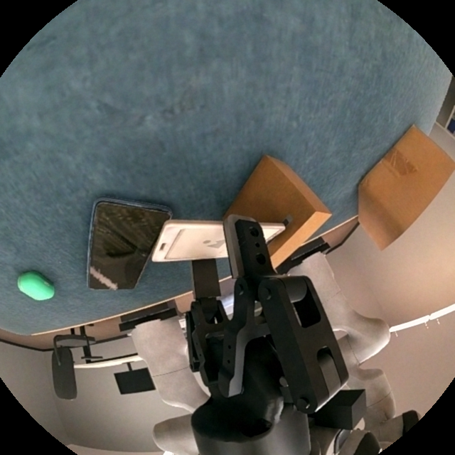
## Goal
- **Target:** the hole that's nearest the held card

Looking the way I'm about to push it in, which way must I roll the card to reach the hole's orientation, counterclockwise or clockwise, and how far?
Counterclockwise, 11.6°.

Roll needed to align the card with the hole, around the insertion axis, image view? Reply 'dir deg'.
ccw 11.6

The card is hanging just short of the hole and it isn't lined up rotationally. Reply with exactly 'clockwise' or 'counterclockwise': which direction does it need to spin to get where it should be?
counterclockwise

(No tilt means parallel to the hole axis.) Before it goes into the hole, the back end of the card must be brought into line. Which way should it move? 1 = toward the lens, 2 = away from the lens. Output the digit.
1
